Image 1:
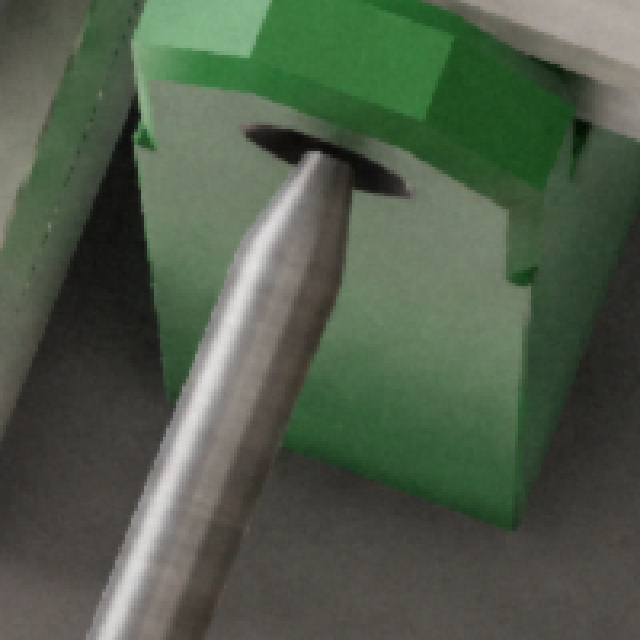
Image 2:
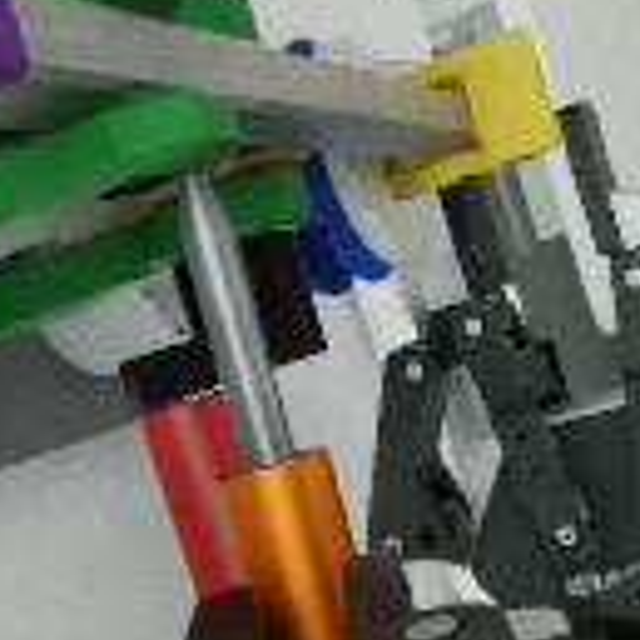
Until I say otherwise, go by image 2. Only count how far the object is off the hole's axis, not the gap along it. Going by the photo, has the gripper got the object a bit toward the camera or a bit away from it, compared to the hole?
A bit toward the camera, 2.2 mm.

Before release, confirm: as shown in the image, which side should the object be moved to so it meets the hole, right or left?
Left

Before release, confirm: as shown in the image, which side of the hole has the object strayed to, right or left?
Right

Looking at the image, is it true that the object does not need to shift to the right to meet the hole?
Yes
